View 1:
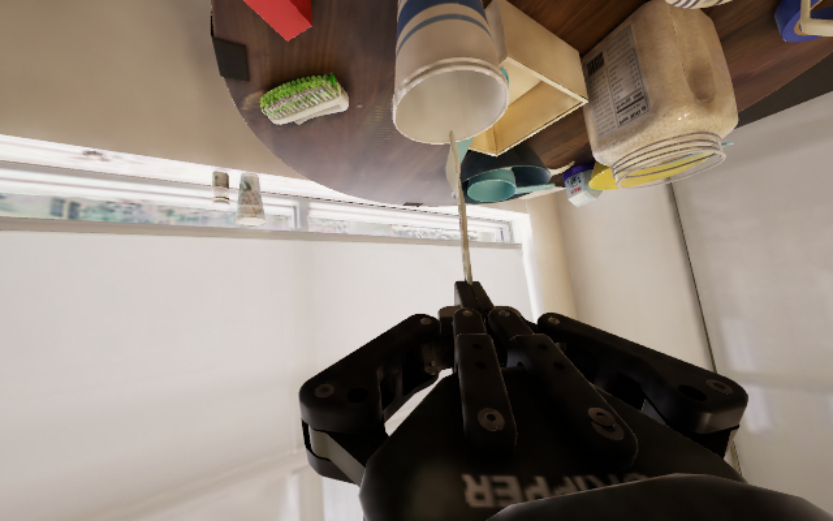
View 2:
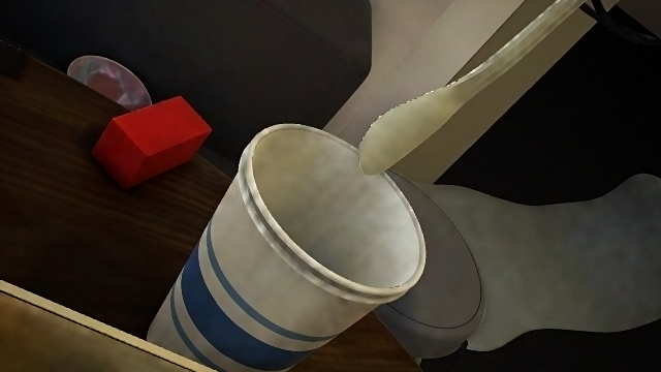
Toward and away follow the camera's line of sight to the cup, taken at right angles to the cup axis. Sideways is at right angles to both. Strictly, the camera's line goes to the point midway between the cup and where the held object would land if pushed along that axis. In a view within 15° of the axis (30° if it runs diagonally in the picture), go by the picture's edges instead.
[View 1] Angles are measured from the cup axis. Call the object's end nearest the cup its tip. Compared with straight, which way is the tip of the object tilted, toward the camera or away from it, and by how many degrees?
Away from the camera, 21.8°
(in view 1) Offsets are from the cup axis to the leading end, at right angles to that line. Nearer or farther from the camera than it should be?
farther
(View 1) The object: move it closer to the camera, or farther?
Closer
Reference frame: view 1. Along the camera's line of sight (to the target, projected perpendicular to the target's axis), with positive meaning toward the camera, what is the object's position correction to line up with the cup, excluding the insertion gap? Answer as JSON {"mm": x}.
{"mm": 4}
